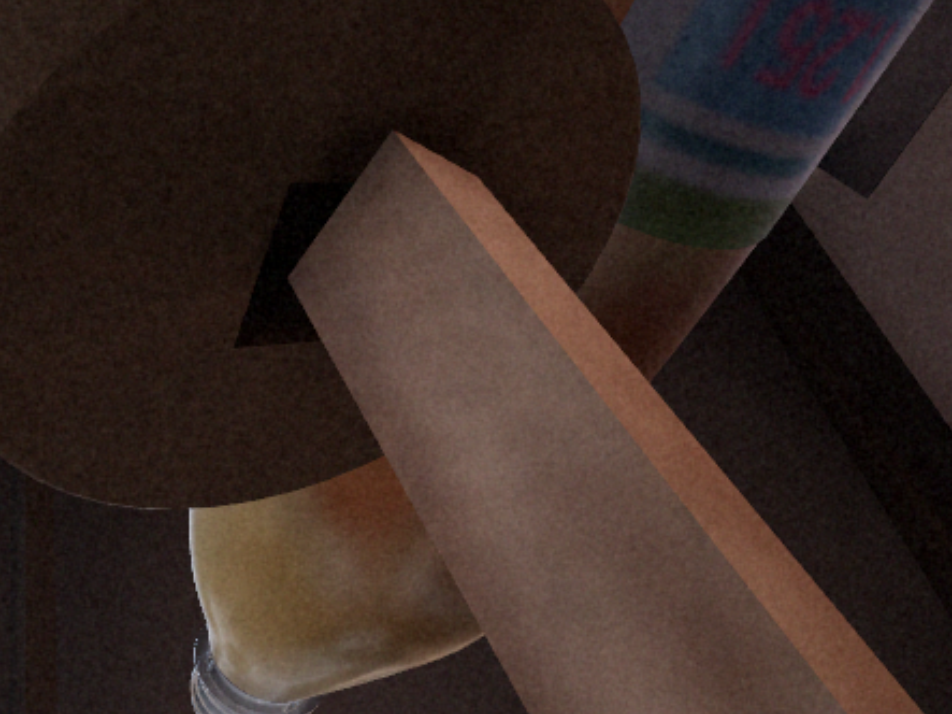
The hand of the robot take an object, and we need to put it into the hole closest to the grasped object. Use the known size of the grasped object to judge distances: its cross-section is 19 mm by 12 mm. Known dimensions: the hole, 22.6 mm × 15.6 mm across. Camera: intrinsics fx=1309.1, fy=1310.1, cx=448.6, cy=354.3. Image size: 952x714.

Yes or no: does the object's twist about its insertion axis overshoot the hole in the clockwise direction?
Yes
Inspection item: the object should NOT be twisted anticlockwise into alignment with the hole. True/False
False
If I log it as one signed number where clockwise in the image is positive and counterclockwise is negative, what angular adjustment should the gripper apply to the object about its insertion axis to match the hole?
-21°
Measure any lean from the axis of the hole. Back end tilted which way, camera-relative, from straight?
Toward the camera.
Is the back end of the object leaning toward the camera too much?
Yes
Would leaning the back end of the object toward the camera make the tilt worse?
Yes
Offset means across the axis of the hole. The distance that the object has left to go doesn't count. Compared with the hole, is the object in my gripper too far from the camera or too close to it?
It's too close to the camera.
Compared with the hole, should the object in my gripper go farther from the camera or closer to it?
It should go farther from the camera.
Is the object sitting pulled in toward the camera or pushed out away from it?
Pulled in toward the camera, 3.8 mm.
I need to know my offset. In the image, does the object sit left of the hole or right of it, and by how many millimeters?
Right of it, 7.3 mm
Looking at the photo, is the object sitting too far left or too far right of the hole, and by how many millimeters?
Too far right, 7.3 mm
